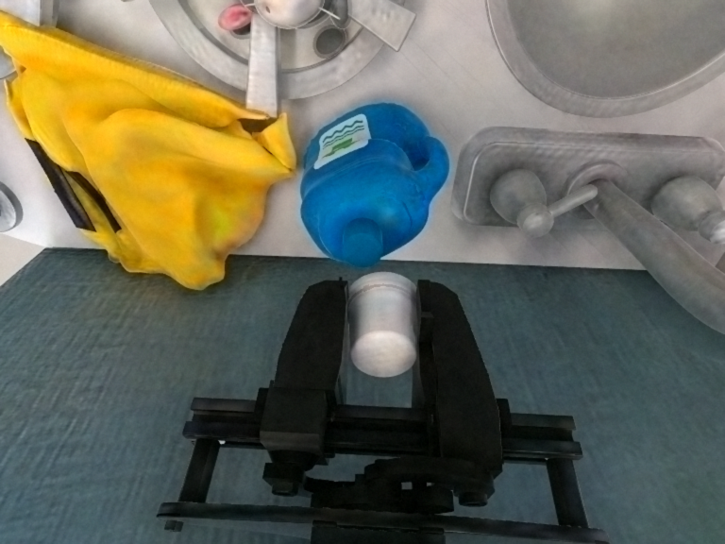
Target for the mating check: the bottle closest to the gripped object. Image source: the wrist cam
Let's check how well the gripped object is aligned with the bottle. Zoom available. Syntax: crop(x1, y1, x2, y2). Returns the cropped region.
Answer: crop(260, 200, 430, 370)
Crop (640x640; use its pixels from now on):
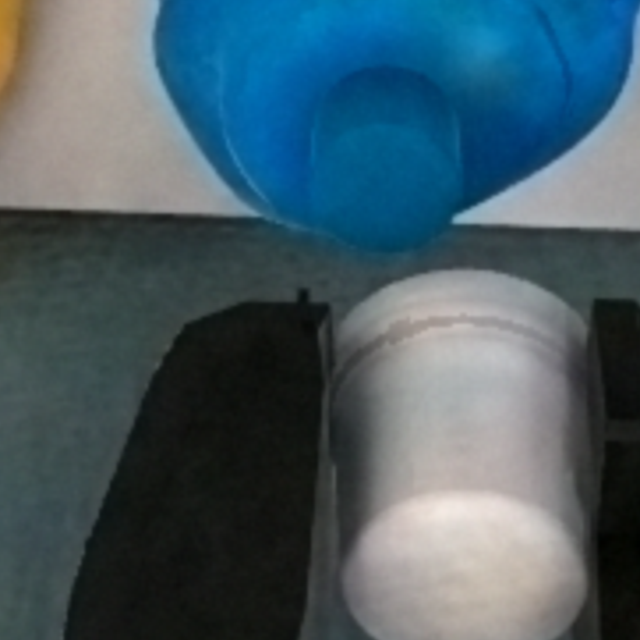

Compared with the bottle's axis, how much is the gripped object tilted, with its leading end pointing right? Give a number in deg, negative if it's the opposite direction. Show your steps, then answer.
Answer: Leading end at (462, 381)
20 mm back along its center line: (464, 548)
If it were straight, that would be at (471, 548)
The difference has a component of 7.5 px left
At about 12.96 px/mm, that's 7.5 / 12.96 = 0.6 mm
Its back end leans asin(0.6 / 20) = 2° that way, so its leading end points right
Answer: 2

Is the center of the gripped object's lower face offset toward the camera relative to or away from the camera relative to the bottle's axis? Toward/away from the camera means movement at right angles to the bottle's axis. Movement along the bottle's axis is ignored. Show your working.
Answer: Leading end at (462, 381), bottle at (385, 193)
Gap along the axis ≈ 24.6 mm
Pushed straight on, it lands at (453, 225)
Its miss has a component of 34.2 px away from the camera
Scale that way ≈ 8.38 px/mm
Offset = 34.2 / 8.38 = 4.1 mm
Answer: Away

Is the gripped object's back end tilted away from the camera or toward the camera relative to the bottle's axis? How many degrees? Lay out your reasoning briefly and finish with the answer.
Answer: If it were straight, the gripped object would be seen about 40° from end-on
It's seen about 40° from end-on
Its back end leans 40 - 40 = 0°
Answer: 0 degrees
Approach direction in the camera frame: [0.00, -0.58, 0.82]
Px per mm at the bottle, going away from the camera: 8.5
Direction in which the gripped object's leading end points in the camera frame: [0.03, -0.58, 0.81]
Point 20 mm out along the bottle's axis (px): (384, 314)
